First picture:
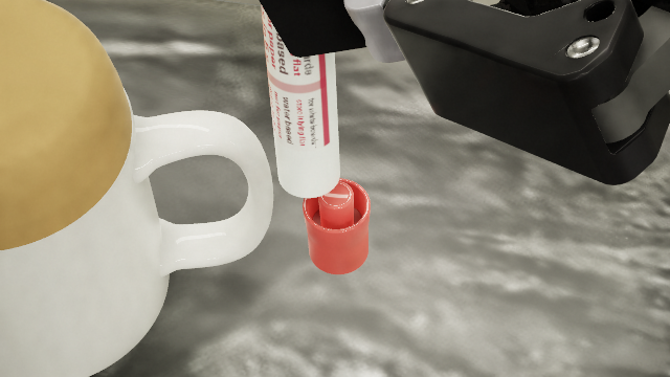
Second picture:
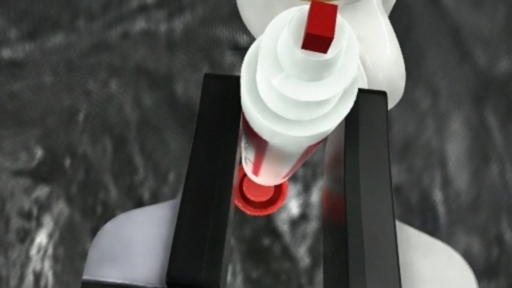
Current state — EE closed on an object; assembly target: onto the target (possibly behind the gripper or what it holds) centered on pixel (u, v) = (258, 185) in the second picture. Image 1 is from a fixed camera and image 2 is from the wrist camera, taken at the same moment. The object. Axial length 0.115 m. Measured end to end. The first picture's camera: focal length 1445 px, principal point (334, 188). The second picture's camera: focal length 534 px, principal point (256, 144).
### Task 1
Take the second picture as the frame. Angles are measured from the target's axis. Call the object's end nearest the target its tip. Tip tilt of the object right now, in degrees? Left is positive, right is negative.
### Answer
+5.1°

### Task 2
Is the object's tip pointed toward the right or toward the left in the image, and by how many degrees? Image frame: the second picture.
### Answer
Toward the left, 5.1°

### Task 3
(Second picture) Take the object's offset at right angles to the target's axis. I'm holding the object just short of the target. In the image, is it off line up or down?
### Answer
up

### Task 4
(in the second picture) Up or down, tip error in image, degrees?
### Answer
Down 1.6°

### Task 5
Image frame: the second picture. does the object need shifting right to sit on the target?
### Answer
no

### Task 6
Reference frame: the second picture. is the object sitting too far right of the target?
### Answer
yes
